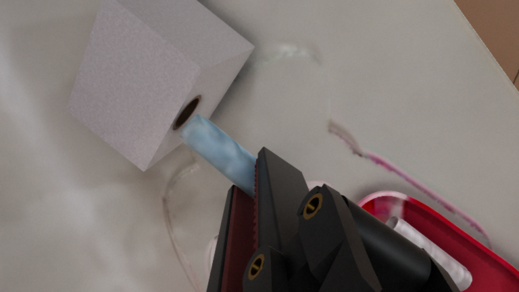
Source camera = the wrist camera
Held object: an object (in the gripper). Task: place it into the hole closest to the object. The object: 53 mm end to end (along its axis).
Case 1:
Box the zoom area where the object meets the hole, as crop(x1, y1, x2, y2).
crop(140, 60, 300, 220)
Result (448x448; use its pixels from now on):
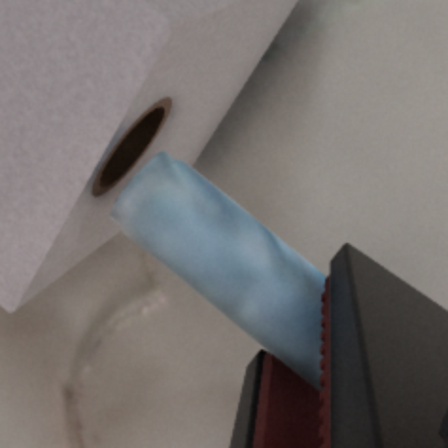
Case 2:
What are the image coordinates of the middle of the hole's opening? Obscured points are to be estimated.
(132, 147)
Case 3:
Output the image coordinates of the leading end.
(134, 182)
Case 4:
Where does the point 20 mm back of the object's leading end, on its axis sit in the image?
(229, 258)
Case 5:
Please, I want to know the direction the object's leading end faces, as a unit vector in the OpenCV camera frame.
[-0.78, -0.63, -0.01]
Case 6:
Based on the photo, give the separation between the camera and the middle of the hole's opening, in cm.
15.7 cm
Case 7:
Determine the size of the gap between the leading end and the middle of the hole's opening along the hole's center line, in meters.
0.0041
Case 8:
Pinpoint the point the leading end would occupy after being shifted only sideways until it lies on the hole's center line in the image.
(151, 163)
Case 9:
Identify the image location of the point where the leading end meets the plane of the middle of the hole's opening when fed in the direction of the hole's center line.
(115, 166)
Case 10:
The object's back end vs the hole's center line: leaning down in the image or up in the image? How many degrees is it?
0.4° down
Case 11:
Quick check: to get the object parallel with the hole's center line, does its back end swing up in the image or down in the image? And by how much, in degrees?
0.4° up
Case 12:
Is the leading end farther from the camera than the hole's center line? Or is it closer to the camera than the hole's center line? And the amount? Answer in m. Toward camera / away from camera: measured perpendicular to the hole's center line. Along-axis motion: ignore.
0.0010 m closer
